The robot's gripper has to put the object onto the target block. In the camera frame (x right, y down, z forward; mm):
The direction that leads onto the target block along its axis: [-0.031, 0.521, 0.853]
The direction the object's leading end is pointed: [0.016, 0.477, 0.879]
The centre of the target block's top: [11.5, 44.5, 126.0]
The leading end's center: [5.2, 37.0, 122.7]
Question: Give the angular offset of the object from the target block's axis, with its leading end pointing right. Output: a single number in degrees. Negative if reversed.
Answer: 3

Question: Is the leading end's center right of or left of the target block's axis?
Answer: left

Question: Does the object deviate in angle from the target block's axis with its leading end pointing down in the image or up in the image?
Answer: up

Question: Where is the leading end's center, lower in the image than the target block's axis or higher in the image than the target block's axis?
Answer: higher
